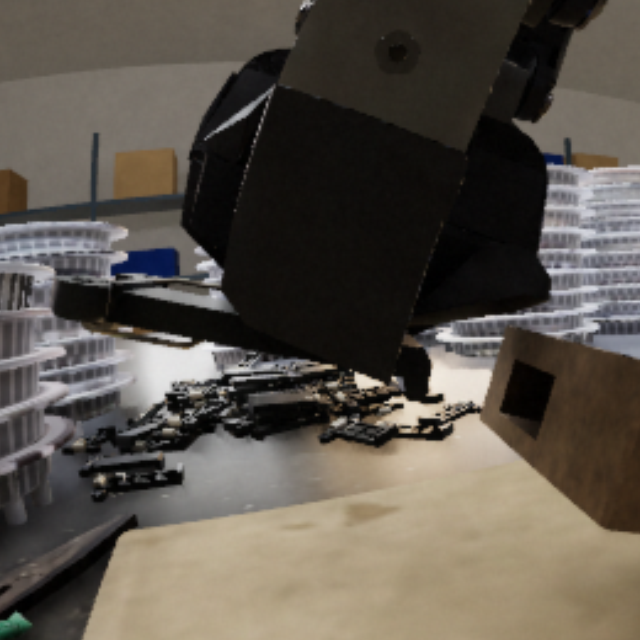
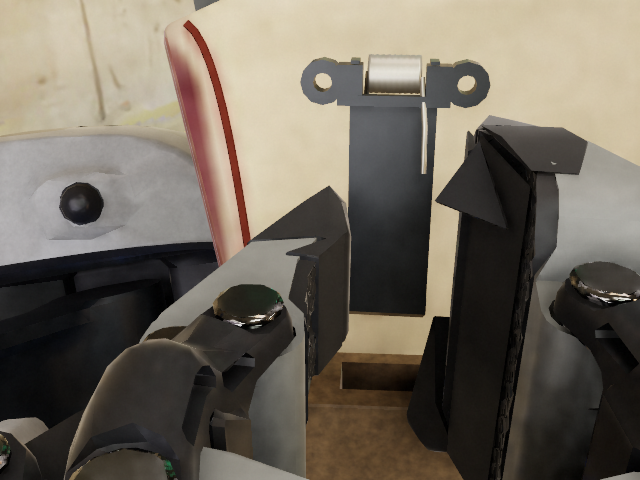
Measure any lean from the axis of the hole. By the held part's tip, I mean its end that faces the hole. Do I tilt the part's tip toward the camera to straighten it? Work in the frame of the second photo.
No.
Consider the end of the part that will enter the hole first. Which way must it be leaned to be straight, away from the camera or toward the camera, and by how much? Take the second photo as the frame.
Away from the camera, 5°
